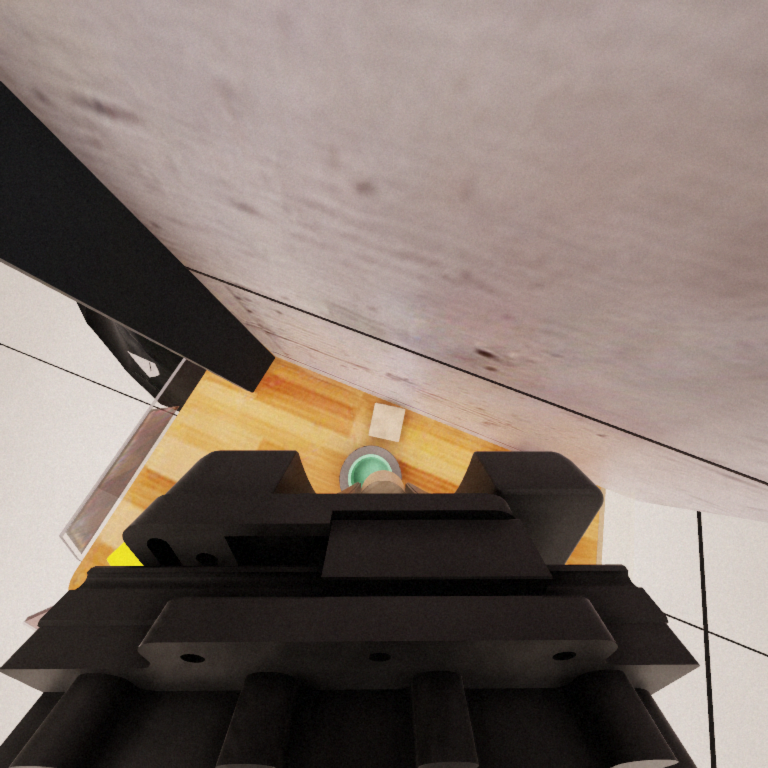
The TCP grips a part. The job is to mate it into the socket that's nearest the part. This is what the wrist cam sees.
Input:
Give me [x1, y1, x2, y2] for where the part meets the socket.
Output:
[350, 430, 450, 530]
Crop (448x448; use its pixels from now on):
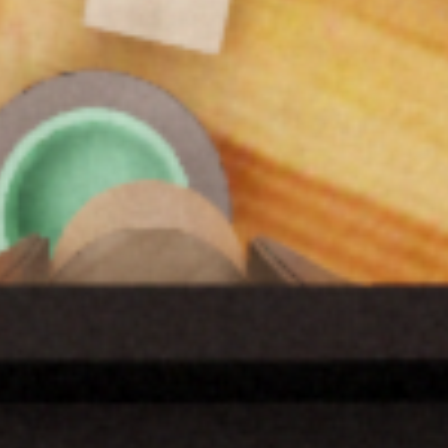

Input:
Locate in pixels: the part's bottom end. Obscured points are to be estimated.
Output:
(148, 283)

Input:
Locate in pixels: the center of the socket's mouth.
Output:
(91, 213)

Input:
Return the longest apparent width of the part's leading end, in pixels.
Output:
211 px

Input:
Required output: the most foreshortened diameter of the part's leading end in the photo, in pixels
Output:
197 px

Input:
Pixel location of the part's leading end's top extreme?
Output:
(148, 179)

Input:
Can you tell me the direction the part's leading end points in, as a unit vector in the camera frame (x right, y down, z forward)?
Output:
[0.00, 0.16, 0.99]

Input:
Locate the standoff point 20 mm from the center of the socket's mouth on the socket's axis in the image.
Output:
(84, 222)

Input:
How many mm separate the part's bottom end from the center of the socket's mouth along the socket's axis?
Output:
Hard to tell from nearly end-on: roughly 18 to 40 mm. A side view would settle it.

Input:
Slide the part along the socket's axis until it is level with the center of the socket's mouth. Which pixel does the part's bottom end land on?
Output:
(149, 259)

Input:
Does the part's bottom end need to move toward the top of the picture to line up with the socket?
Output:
yes

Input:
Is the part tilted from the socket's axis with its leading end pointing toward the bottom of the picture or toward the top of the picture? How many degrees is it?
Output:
Unclear from this view: somewhere between 51 degrees up and 16 degrees down. A closer look or another angle would help.

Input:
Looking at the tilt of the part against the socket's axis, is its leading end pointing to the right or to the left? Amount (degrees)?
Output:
Hard to tell from this view: probably between 25 degrees left and 42 degrees right. A closer look or another angle would help.

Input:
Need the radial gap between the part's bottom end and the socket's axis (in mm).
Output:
13 mm
